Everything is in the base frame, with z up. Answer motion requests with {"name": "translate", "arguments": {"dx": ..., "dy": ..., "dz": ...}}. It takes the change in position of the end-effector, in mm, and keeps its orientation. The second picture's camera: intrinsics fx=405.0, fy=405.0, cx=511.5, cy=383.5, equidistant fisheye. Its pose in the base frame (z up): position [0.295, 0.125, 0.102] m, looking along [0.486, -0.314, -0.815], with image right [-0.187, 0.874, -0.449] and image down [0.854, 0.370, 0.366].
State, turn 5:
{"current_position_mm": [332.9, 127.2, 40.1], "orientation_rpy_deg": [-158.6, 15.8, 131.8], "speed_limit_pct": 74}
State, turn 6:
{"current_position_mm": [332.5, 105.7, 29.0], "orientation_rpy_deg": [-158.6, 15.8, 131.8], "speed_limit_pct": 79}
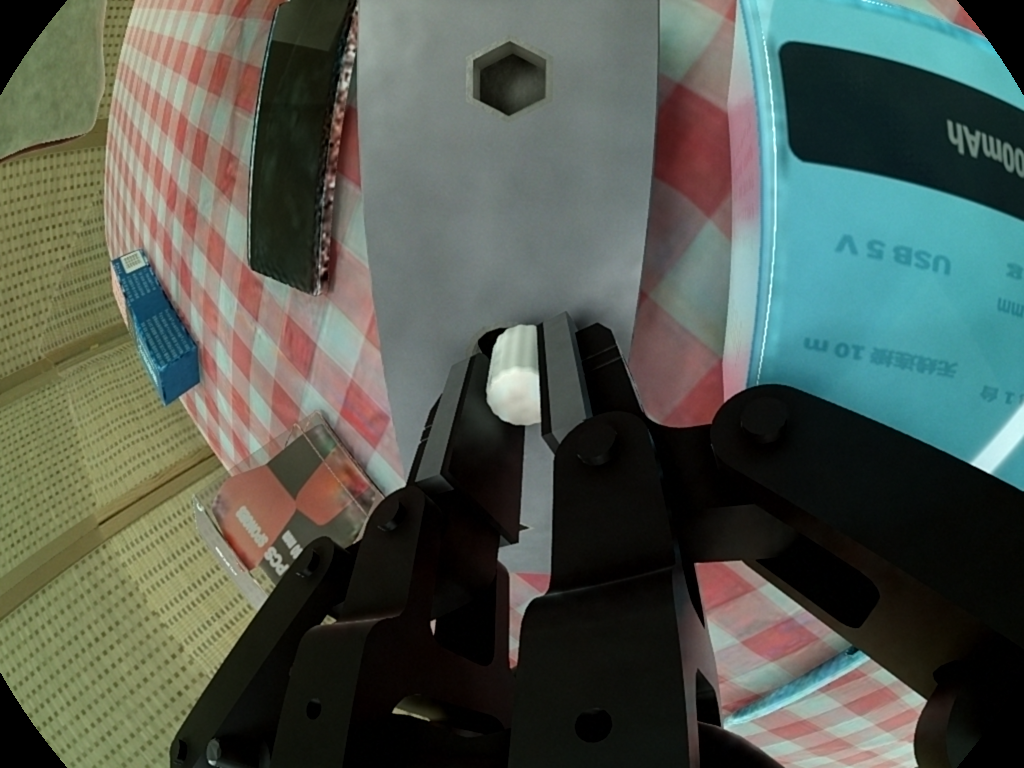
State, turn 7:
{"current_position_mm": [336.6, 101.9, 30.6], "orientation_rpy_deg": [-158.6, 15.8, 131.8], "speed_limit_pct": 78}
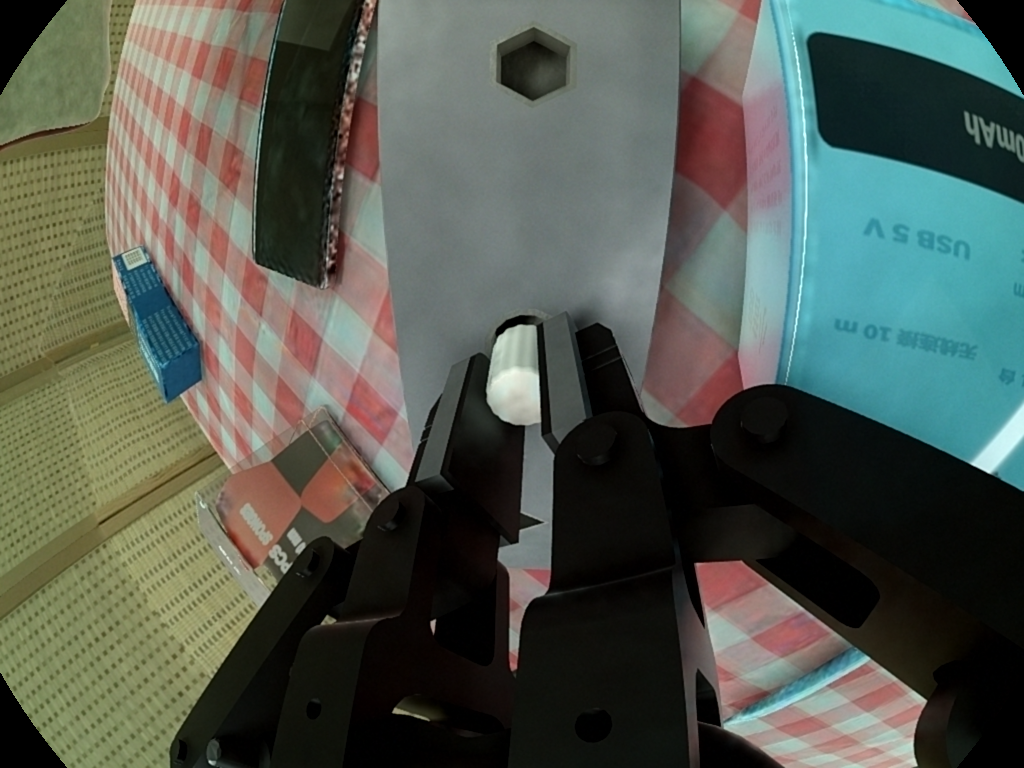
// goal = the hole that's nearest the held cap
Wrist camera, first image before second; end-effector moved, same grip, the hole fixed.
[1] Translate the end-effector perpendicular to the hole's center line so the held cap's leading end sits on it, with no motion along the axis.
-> {"name": "translate", "arguments": {"dx": 0.2, "dy": 0.1, "dz": -0.1}}

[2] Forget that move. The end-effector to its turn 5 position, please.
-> {"name": "translate", "arguments": {"dx": -3.7, "dy": 25.3, "dz": 9.5}}

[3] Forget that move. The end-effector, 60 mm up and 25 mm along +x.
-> {"name": "translate", "arguments": {"dx": 25.0, "dy": 0.0, "dz": 60.0}}

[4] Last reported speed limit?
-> 78%
